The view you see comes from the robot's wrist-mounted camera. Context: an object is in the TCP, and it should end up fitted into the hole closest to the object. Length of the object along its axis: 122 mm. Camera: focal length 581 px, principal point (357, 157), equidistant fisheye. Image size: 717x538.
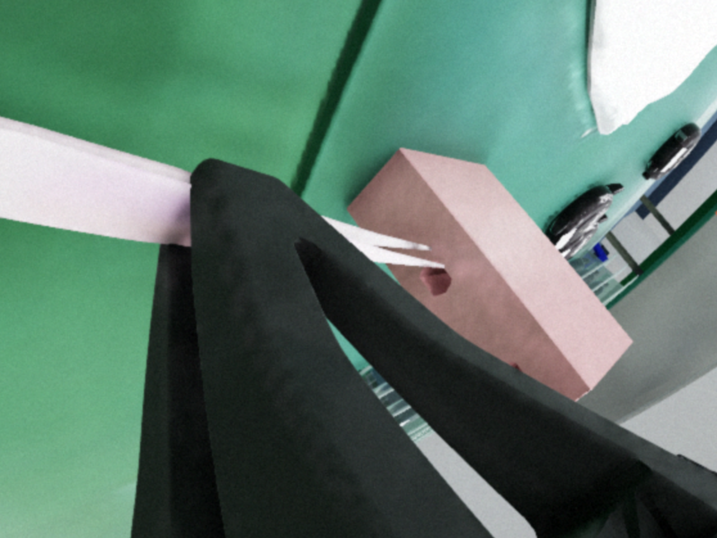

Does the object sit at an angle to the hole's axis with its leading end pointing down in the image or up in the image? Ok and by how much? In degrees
7° down
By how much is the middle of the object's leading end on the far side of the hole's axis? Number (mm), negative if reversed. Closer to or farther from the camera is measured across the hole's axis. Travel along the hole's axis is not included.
-1.5
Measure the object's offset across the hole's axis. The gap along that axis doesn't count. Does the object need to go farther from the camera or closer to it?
Farther from the camera, by 1.5 mm.
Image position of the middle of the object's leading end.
(436, 257)
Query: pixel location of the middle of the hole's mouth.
(435, 278)
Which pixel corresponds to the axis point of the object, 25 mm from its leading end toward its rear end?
(369, 246)
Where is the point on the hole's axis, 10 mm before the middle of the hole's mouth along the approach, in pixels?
(411, 282)
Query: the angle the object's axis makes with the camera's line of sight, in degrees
29
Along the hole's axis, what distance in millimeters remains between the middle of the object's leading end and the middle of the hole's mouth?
1.0 mm
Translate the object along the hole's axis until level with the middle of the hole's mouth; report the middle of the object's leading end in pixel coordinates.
(438, 257)
